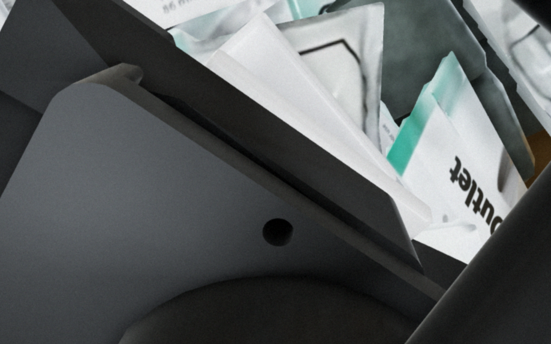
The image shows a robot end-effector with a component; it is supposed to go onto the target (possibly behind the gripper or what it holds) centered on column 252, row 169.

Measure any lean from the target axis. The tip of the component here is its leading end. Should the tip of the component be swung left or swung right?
It should be swung left.

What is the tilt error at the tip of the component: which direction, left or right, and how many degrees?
Right, 5.3°

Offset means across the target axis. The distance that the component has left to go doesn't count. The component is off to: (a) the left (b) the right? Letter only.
b

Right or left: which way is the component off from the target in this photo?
It's off to the right.

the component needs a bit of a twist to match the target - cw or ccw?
cw

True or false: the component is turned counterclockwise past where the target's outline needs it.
True

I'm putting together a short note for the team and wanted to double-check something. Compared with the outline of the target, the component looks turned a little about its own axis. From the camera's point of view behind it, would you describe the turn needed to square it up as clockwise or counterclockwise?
Clockwise
